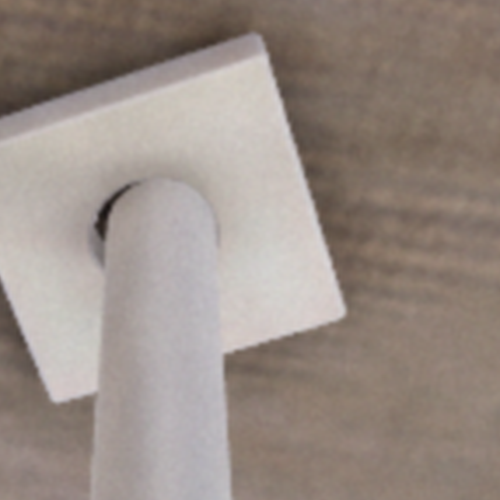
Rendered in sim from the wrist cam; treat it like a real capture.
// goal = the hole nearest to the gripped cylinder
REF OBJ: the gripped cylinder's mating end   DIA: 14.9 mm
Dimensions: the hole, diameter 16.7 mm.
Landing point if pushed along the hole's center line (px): [159, 216]
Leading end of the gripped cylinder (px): [160, 226]
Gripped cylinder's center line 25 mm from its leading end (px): [163, 318]

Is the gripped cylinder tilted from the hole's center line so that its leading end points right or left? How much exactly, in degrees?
2 degrees right

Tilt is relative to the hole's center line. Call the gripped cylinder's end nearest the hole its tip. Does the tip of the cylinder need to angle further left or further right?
Further left
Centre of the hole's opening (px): [153, 237]
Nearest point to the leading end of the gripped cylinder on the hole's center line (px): [155, 248]

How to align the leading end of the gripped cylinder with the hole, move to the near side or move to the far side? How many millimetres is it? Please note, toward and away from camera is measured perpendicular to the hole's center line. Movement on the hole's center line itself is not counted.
3.2 mm to the far side

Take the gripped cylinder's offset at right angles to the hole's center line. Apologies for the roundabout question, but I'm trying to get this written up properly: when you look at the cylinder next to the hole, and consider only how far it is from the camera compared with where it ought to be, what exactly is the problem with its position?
It's too close to the camera
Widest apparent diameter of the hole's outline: 123 px
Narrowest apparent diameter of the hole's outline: 109 px
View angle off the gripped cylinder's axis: 27 degrees
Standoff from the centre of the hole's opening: 3.4 mm
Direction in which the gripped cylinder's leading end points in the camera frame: [0.03, -0.49, 0.87]
